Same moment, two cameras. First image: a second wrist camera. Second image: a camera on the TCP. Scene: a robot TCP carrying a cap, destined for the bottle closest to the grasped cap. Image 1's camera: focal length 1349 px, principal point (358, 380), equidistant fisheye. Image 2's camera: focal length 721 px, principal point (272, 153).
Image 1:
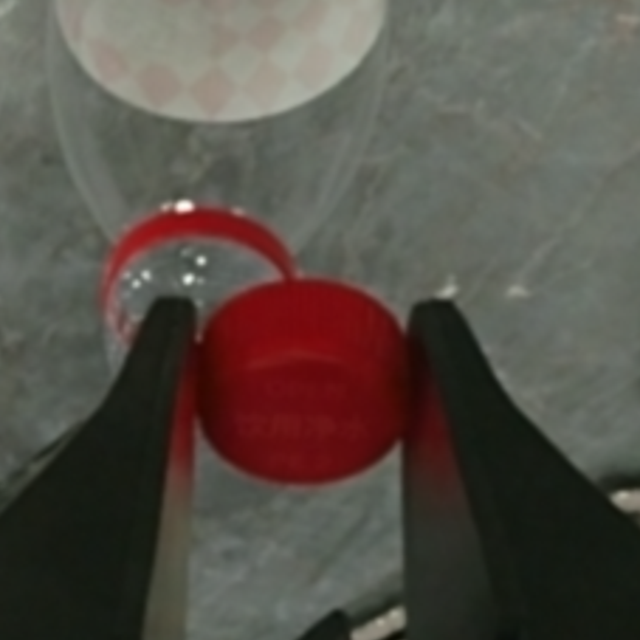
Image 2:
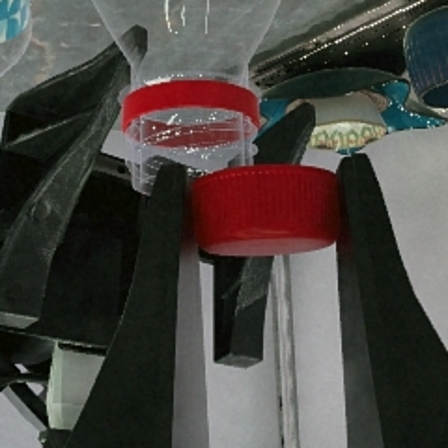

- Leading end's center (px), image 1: (302, 356)
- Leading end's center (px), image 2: (265, 182)

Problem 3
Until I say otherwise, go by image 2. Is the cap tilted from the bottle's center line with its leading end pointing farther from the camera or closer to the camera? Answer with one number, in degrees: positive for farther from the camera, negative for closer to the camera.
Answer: 0
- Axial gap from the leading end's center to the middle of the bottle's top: 1.1 mm
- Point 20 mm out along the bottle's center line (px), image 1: (190, 477)
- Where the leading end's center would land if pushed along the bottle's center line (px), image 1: (302, 350)
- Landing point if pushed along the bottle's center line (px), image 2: (265, 177)
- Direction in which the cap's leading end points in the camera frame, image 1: [-0.03, -0.72, 0.69]
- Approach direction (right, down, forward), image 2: [-0.06, -0.96, 0.27]
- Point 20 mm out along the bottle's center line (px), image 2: (196, 286)

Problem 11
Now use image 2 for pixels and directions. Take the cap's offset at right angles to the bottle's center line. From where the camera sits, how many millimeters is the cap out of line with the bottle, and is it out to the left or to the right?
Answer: 14.2 mm, to the right
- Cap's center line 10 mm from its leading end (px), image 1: (302, 410)
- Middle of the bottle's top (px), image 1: (196, 365)
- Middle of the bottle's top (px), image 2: (193, 185)

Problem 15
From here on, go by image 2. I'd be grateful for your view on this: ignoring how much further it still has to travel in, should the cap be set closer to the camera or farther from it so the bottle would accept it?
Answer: farther

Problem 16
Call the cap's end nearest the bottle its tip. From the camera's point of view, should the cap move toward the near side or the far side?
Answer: Toward the far side.
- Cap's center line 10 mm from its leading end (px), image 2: (267, 233)
